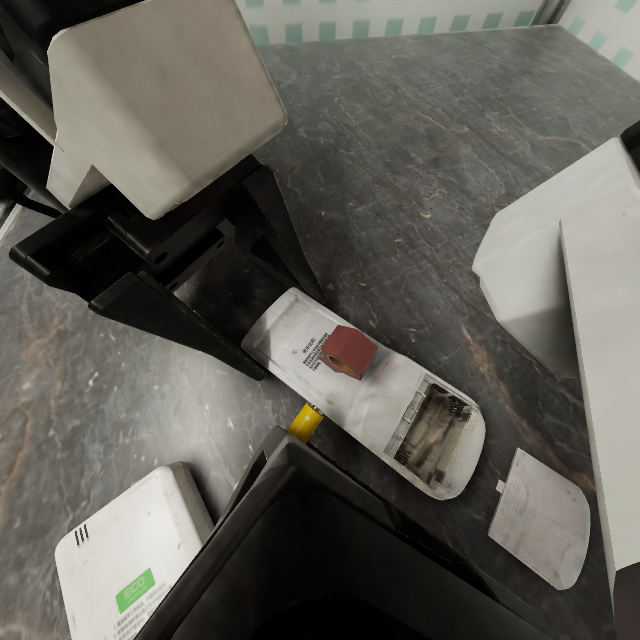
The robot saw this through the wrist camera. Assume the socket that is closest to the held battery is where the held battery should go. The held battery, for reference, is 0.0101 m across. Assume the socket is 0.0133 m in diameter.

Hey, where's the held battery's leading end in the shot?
[317, 406]
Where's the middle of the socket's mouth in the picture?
[340, 365]
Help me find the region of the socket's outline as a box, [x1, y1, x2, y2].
[329, 356, 352, 373]
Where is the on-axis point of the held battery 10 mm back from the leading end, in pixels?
[304, 425]
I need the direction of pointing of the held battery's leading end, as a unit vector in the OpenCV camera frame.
[0.60, -0.78, 0.17]
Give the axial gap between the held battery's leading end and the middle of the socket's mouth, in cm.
2.14
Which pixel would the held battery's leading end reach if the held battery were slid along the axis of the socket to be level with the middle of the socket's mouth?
[342, 369]
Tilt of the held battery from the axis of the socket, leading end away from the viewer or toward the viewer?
toward
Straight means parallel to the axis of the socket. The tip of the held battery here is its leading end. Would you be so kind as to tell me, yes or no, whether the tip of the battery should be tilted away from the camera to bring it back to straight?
Yes
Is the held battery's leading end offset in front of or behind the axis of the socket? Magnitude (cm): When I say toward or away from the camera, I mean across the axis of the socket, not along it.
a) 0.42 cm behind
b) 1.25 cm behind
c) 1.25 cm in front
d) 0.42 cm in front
a
